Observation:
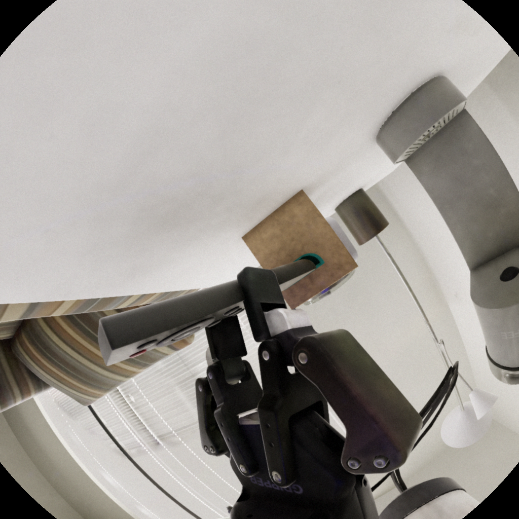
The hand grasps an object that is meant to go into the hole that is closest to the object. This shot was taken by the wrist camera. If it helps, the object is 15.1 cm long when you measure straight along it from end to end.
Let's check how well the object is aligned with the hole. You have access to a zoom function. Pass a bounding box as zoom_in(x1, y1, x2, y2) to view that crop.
zoom_in(150, 160, 440, 450)
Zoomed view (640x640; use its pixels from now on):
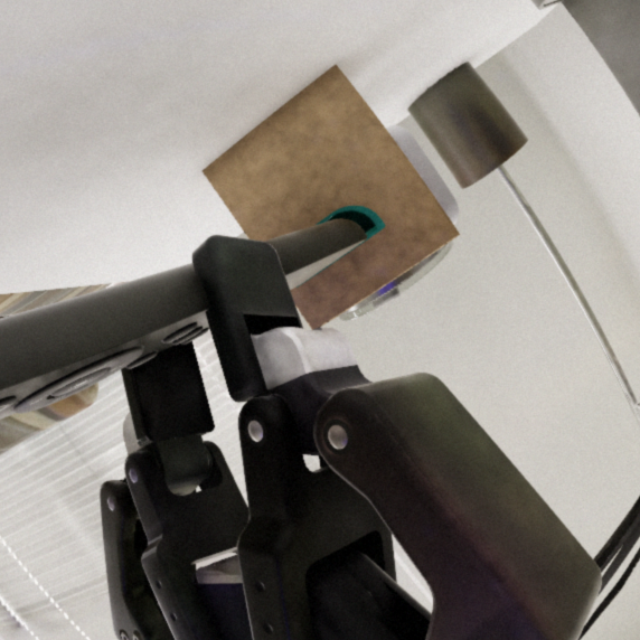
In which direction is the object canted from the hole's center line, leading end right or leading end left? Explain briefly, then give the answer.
Leading end at (322, 248)
50 mm back along its center line: (242, 279)
If it were straight, that would be at (292, 276)
The difference has a component of 52.2 px left
At about 3.34 px/mm, that's 52.2 / 3.34 = 15.6 mm
Its rear end leans asin(15.6 / 50) = 18° that way, so its leading end points right
Answer: Right
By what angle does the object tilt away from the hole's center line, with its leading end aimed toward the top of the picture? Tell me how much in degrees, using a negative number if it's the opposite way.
3
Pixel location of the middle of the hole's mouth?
(328, 241)
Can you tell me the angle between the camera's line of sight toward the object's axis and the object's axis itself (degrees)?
30 degrees
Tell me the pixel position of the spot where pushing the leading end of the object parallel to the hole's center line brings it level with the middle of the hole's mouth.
(327, 243)
